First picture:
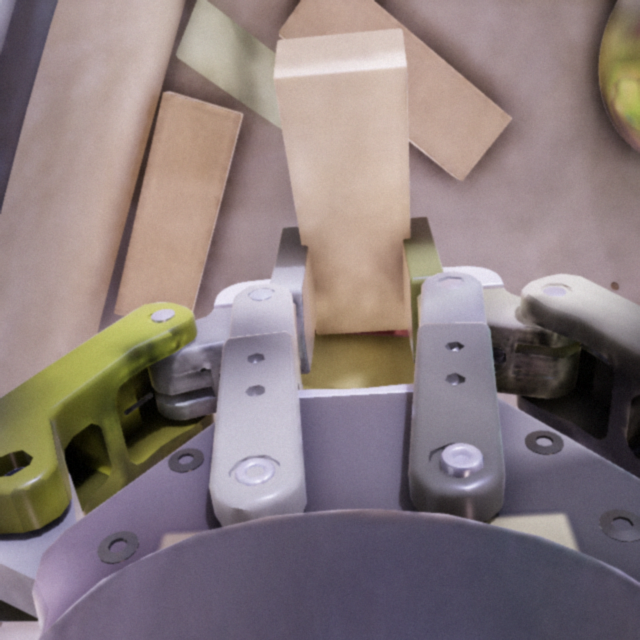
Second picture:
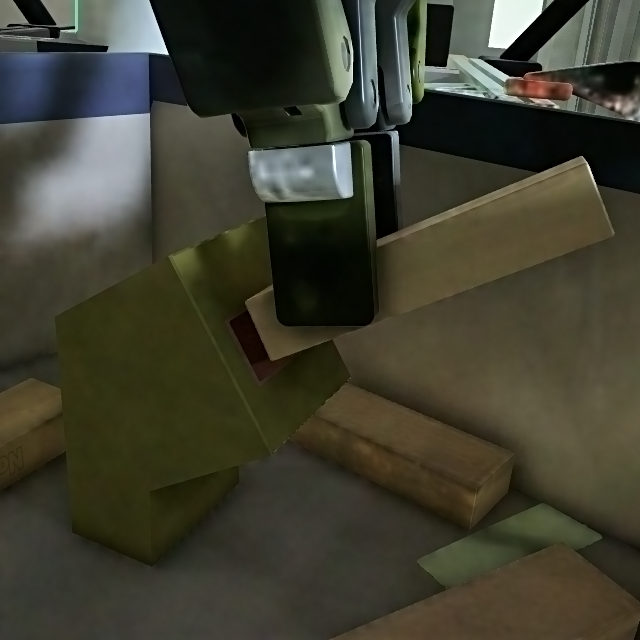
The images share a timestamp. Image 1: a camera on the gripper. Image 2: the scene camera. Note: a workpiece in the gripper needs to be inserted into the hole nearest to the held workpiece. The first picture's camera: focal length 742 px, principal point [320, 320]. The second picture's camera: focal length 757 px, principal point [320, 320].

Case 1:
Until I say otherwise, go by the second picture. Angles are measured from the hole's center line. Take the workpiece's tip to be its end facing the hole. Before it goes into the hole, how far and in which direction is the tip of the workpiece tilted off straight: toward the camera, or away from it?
12° toward the camera

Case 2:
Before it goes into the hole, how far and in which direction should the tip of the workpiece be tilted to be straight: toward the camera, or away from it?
12° away from the camera

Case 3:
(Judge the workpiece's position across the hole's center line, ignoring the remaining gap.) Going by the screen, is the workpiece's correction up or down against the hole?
The correction is down on the screen.
